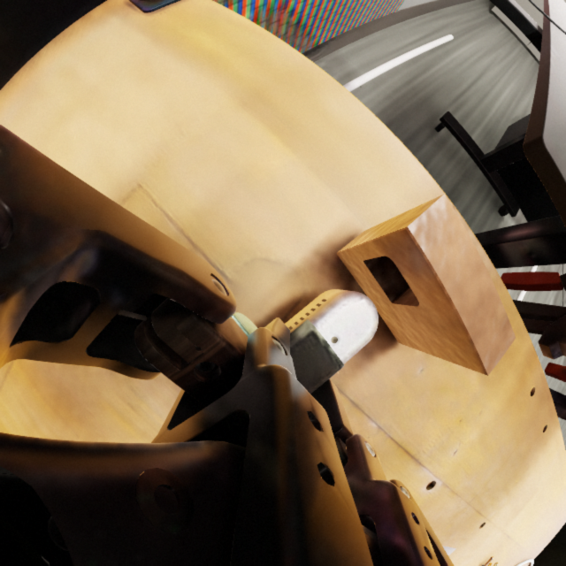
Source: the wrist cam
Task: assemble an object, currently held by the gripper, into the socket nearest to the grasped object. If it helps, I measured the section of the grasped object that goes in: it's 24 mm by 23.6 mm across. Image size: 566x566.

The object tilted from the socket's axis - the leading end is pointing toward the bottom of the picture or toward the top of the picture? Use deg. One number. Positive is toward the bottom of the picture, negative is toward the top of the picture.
-1
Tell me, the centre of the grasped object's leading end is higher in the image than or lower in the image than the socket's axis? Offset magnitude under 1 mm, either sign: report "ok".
higher
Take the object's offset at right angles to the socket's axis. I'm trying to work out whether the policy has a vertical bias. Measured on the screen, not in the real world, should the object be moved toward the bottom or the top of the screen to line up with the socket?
Bottom
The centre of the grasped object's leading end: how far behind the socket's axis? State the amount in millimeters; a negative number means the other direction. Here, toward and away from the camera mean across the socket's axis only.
+1.6
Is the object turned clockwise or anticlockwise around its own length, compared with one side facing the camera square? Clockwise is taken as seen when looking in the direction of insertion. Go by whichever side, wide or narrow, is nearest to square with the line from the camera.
clockwise
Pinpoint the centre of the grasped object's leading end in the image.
(363, 300)
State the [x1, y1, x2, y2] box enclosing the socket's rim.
[362, 254, 422, 307]
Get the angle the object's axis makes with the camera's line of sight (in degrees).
74°
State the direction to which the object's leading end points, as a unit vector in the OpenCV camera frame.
[0.77, -0.63, 0.10]
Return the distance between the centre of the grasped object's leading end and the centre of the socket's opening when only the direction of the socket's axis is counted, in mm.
14.4 mm
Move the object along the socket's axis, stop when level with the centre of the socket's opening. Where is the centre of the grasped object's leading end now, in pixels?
(386, 279)
